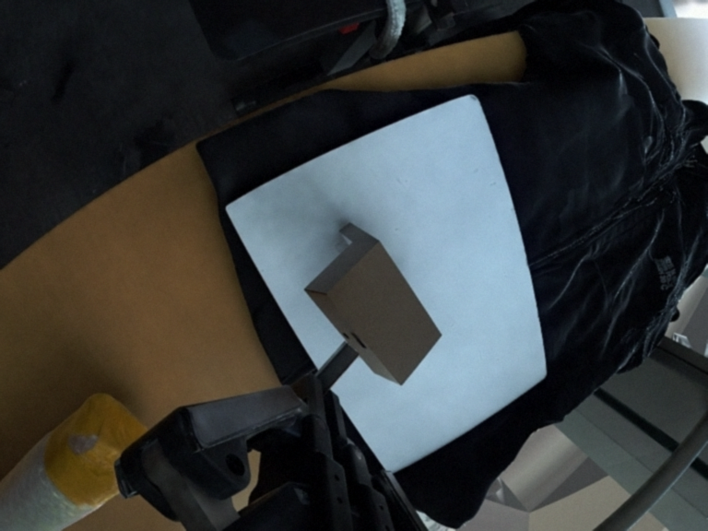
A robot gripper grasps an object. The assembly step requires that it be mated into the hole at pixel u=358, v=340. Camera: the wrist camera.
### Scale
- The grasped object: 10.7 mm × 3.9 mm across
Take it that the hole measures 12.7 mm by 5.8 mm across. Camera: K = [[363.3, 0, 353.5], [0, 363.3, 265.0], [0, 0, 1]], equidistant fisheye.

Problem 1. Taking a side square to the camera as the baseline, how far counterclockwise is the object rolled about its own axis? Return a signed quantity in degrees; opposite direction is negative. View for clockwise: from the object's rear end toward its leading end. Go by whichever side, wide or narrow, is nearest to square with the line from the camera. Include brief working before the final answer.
Across its leading end, its midline runs from [344, 340] to [360, 353]
Square to the camera, that would run from [344, 340] to [360, 353]
So it's rolled about 0°
So: 0
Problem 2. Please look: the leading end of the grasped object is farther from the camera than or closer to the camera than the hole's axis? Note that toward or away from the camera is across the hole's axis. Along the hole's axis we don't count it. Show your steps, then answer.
Leading end at [352, 347], hole at [358, 340]
Gap along the axis ≈ 5.8 mm
Pushed straight in, it lands at [360, 338]
Its miss has a component of 2.2 px closer to the camera
Scale that way ≈ 0.46 px/mm
Offset = 2.2 / 0.46 = 4.8 mm
So: Closer
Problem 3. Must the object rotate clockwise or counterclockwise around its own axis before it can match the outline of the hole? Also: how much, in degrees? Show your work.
Across its leading end, its midline runs from [344, 340] to [360, 353]
Matched to the hole, that would run from [346, 340] to [358, 353]
So it's rolled about 32° counterclockwise
So: 32 deg clockwise
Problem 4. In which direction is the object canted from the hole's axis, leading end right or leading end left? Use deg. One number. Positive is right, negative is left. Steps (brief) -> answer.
Leading end at [352, 347]
20 mm back along its center line: [327, 376]
If it were straight, that would be at [326, 375]
The difference has a component of 1.1 px right
At about 1.99 px/mm, that's 1.1 / 1.99 = 0.6 mm
Its rear end leans asin(0.6 / 20) = 2° that way, so its leading end points left
So: -2
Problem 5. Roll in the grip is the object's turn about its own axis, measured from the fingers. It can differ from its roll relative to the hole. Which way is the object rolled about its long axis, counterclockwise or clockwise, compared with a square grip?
Counterclockwise
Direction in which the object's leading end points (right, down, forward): [0.63, -0.67, 0.39]
